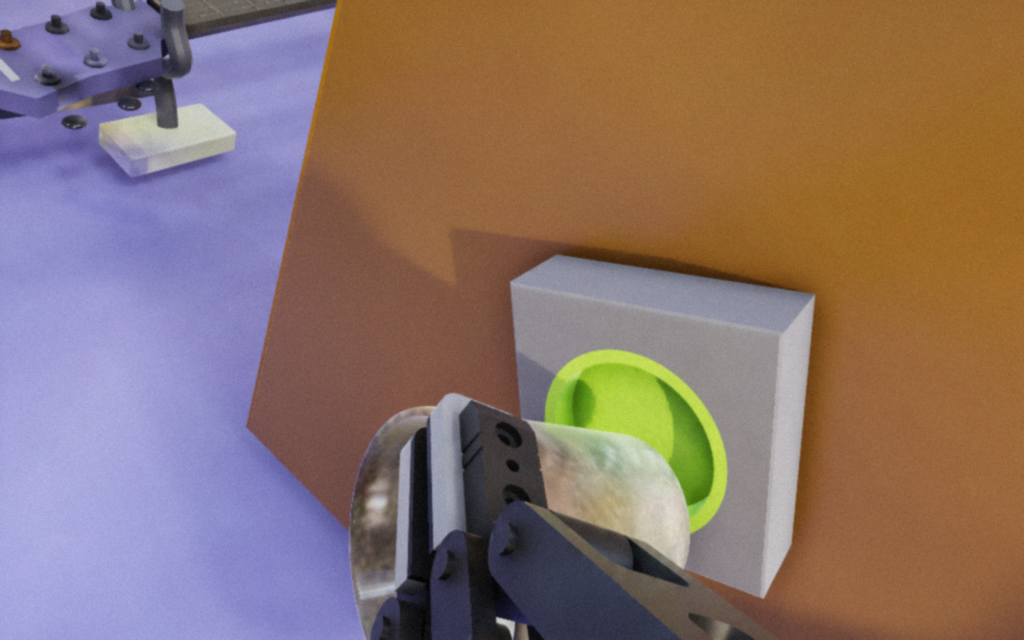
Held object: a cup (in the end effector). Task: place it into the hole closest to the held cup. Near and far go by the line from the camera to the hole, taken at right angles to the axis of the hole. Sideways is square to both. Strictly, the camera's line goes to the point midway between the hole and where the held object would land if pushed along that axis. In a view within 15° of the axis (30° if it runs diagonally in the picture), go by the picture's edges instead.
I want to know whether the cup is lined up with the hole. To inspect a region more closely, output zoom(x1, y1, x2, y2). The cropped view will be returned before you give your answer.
zoom(460, 190, 910, 640)
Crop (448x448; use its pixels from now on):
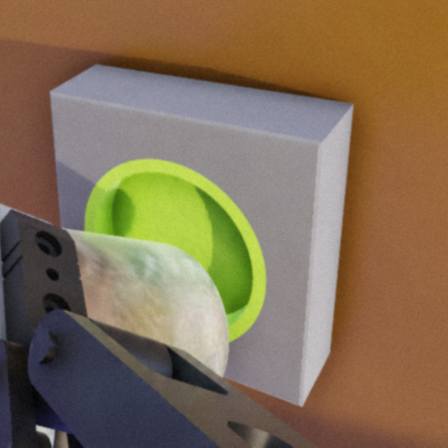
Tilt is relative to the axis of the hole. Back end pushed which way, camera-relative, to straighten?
Away from the camera.
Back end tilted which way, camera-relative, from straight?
Toward the camera.
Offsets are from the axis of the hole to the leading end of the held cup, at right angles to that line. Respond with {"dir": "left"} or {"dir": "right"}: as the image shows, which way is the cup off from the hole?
{"dir": "right"}
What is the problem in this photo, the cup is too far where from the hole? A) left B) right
B
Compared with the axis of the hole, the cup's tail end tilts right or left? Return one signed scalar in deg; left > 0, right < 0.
23.2
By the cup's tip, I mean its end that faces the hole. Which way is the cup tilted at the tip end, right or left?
Right
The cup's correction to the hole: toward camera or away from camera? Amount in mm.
Toward camera, 9.2 mm.
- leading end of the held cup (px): [165, 327]
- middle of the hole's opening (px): [168, 256]
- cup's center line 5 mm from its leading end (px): [154, 330]
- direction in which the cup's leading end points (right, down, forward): [0.75, 0.01, 0.66]
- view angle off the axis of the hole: 42.6 degrees
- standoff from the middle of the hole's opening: 15.4 mm
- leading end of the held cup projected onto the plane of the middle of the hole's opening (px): [187, 300]
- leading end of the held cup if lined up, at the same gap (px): [145, 281]
